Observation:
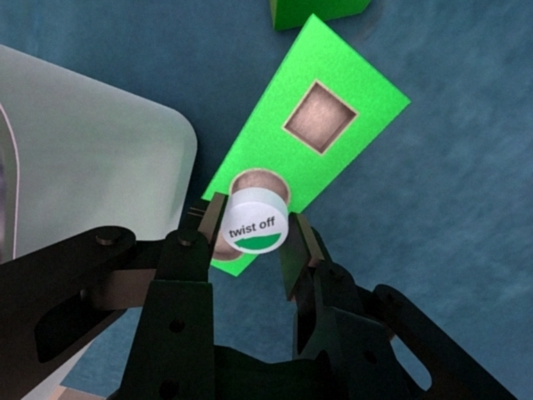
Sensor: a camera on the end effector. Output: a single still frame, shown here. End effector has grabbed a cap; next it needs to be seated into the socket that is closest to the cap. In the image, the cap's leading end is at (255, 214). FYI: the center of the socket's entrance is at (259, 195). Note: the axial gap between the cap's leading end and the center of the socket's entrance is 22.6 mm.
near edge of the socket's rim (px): (264, 171)
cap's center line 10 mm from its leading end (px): (254, 227)
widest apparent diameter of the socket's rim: 57 px
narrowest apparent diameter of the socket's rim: 47 px
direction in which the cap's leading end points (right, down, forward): [0.00, -0.55, 0.83]
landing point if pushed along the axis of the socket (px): (260, 190)
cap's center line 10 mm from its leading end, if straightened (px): (253, 227)
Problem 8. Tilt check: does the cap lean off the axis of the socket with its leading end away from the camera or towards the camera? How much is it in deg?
away, 3°
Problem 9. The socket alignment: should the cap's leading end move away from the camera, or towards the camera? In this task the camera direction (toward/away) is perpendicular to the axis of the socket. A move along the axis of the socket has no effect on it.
away
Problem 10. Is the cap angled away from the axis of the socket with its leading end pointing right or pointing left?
left
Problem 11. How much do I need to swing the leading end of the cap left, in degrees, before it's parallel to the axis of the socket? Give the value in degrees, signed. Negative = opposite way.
-4
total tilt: 5°
